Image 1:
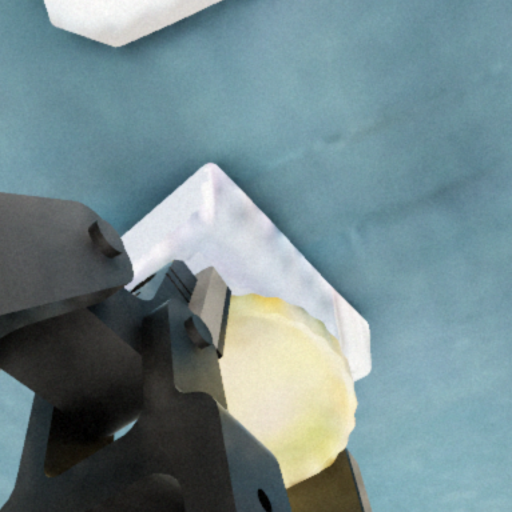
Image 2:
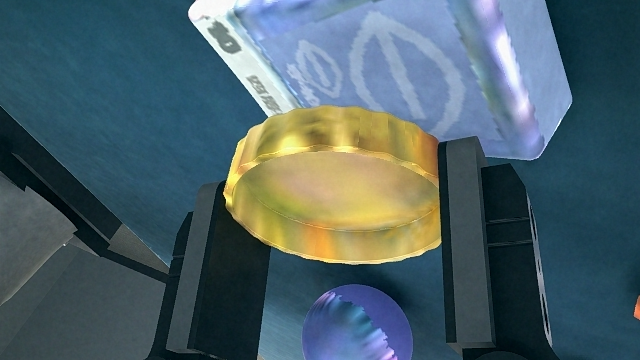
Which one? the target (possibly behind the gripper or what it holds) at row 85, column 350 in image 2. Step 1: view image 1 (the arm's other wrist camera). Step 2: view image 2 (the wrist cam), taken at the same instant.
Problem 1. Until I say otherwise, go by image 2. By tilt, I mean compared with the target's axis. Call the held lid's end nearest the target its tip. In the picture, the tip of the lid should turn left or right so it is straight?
right
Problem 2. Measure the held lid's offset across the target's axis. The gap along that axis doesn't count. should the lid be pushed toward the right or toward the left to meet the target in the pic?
toward the left
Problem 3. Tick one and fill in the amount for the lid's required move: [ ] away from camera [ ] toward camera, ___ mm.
Toward camera, 4.5 mm
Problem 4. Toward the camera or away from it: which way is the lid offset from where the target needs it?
Away
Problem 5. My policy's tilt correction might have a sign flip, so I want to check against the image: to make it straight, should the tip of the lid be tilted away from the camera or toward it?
The tip should be tilted toward the camera.
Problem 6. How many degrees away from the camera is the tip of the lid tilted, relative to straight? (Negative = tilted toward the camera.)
8°
